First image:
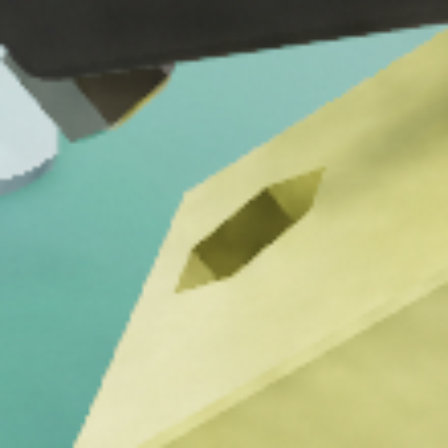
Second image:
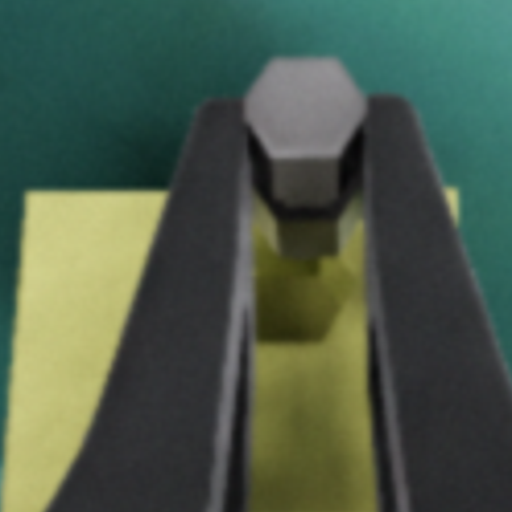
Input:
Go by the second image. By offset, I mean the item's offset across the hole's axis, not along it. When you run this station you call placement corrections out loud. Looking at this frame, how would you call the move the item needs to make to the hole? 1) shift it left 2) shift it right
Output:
1
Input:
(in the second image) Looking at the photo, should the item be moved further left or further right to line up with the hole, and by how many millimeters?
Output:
Further left, 2 mm
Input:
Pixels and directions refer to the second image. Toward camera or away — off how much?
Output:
2 mm away from the camera.
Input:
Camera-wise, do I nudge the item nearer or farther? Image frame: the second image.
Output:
nearer
